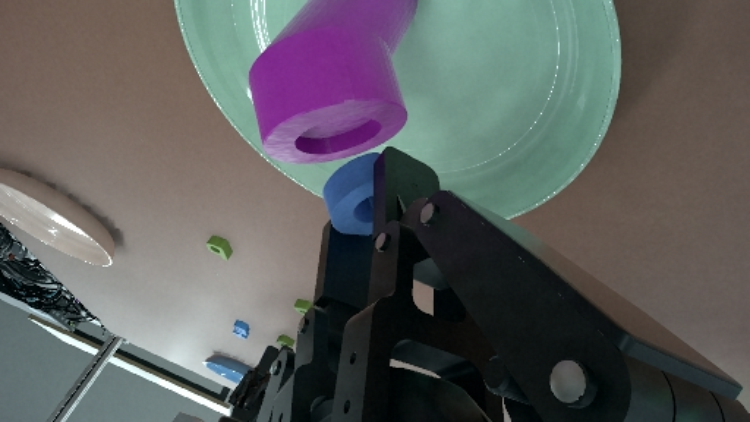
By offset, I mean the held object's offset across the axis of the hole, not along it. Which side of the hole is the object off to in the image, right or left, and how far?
Right, 4.9 mm
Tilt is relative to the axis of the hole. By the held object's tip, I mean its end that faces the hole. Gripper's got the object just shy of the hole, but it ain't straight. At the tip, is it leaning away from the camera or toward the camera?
Away
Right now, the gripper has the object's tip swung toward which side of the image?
Left
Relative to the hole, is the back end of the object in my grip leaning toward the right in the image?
Yes
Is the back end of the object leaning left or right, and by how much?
Right, 6°
